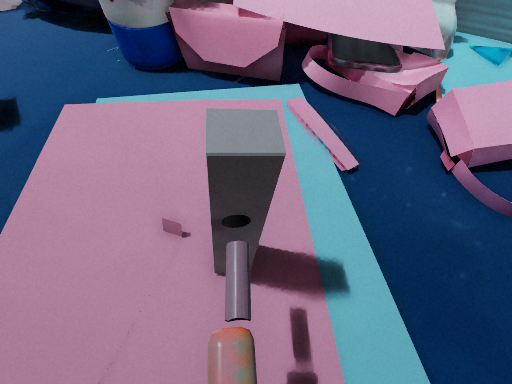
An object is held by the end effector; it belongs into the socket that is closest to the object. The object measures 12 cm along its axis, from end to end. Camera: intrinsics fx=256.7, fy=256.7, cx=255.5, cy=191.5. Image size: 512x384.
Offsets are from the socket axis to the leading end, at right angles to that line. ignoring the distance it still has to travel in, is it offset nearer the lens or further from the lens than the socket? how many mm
nearer the lens, 2.6 mm
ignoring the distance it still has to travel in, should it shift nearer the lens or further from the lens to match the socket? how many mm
further from the lens, 2.6 mm
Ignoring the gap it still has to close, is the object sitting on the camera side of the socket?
Yes
